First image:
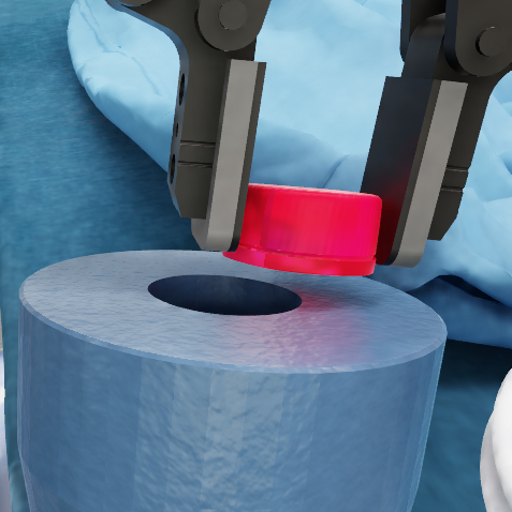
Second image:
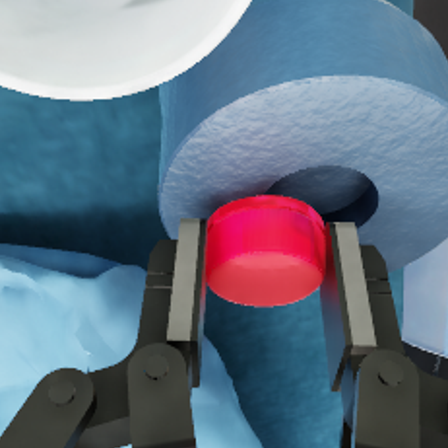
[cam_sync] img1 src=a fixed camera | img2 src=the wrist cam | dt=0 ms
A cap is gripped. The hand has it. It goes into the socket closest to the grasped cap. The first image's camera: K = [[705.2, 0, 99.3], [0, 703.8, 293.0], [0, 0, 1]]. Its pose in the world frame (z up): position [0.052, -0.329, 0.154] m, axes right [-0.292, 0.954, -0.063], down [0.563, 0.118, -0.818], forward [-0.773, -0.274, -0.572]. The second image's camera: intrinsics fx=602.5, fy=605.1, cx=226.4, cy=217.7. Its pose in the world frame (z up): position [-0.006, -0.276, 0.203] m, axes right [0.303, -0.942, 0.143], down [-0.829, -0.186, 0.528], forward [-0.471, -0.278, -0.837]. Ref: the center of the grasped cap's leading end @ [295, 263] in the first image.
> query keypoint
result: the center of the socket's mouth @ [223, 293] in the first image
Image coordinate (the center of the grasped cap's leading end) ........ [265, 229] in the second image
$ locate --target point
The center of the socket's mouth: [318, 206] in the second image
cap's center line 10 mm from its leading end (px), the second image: [265, 261]
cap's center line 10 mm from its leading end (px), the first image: [302, 217]
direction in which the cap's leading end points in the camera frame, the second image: [0.03, -0.83, 0.56]
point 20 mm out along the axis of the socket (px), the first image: [232, 201]

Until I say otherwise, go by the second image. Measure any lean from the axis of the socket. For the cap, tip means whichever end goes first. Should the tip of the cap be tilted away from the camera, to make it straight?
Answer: Yes

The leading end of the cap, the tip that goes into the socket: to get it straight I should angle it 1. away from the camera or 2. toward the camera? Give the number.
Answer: 1
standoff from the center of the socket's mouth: 6.9 mm
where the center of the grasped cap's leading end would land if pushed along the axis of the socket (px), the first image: [292, 294]
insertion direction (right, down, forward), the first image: [-0.04, 0.96, 0.27]

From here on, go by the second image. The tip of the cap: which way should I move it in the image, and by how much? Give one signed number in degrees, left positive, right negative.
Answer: 4°

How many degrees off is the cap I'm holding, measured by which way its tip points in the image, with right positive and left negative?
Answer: 4°
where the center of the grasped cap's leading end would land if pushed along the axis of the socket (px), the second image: [263, 209]
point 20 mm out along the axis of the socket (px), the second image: [328, 266]
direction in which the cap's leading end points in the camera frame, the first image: [-0.09, 0.98, 0.19]

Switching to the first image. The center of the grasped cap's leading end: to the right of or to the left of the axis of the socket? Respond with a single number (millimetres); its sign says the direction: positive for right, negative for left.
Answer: +14.5

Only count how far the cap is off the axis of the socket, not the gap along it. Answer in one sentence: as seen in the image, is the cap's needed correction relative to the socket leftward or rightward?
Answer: Its needed correction is leftward.
